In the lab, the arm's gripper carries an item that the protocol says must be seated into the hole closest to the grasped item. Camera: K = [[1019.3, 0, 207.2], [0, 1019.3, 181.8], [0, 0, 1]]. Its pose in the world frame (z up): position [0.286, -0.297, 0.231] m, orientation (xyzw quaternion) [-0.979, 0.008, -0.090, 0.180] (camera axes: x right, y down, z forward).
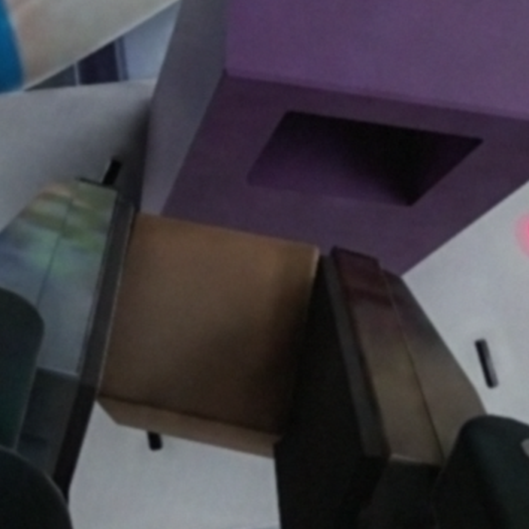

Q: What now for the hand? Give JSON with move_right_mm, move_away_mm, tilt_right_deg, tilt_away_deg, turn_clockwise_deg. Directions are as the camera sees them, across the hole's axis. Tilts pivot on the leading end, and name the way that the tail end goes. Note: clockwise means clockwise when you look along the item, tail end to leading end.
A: {"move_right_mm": 13.4, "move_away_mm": -4.9, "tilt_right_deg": 9, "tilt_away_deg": 0, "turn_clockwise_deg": 14}

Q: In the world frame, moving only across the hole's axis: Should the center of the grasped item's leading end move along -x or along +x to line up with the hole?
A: +x

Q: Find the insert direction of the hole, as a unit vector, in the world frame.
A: [0.12, 0.99, 0.00]

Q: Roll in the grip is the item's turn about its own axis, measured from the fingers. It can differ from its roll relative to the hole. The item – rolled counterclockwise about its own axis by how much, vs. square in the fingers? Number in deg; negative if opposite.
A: 14

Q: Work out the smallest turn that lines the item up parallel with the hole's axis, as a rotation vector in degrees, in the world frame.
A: [-2, 0, 9]

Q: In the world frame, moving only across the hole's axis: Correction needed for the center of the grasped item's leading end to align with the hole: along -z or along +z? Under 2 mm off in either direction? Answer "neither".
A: +z

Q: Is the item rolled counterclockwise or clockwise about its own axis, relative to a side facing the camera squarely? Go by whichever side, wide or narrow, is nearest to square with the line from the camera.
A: counterclockwise

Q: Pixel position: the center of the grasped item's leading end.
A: (229, 256)

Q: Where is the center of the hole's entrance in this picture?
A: (354, 163)

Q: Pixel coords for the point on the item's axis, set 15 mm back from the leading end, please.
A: (199, 387)

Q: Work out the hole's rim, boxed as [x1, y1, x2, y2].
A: [241, 110, 485, 206]

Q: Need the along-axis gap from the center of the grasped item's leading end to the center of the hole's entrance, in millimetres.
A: 10 mm

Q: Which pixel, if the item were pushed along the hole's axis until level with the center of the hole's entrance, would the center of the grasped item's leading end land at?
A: (234, 175)
